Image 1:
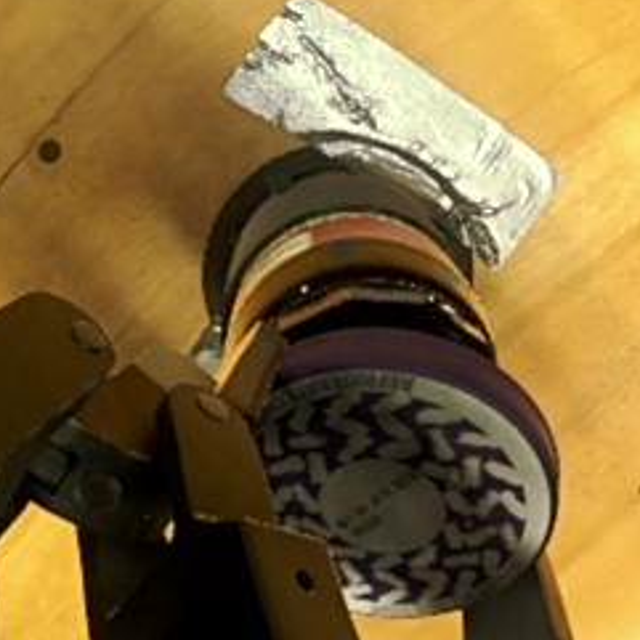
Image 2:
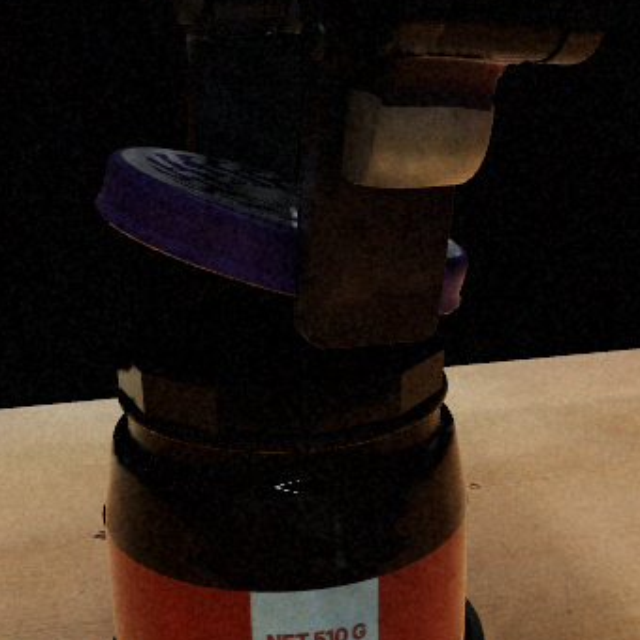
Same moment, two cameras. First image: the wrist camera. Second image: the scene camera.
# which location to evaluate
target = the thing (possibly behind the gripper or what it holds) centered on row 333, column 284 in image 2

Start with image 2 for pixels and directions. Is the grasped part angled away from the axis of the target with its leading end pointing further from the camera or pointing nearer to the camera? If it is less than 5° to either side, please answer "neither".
neither

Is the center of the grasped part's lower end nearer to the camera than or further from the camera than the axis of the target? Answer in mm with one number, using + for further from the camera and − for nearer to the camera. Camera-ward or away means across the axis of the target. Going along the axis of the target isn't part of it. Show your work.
Image 2: leading end at [283, 252], target at [284, 333]
Image 1: leading end at [387, 478], target at [374, 433]
Let g be the gap along the axis, d the offset away from image 2's camera, and s the offset to the right in image 2
s ≈ 0.4 mm
In image 2 it looks 14.9 mm out along the axis: 0.95 g + 0.31 d = 14.9
In image 1 it looks 9.1 mm out along the axis: 0.47 g + 0.83 d + 0.3 s = 9.1
Solving: g = 14.9 mm, d = 2.4 mm
Final answer: +2.4

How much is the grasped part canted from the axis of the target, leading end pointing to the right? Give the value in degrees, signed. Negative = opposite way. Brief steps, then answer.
Leading end at [283, 252]
10 mm back along its center line: [297, 199]
If it were straight, that would be at [282, 197]
The difference has a component of 15.8 px to the right
At about 5.59 px/mm, that's 15.8 / 5.59 = 2.8 mm
Its tail end leans asin(2.8 / 10) = 16° that way, so its leading end points to the left
Final answer: -16
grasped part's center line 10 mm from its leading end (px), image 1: [380, 513]
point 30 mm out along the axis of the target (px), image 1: [391, 511]
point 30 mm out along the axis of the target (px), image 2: [278, 170]
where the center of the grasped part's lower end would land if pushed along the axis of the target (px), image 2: [286, 329]
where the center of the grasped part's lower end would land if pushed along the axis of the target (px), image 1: [379, 443]
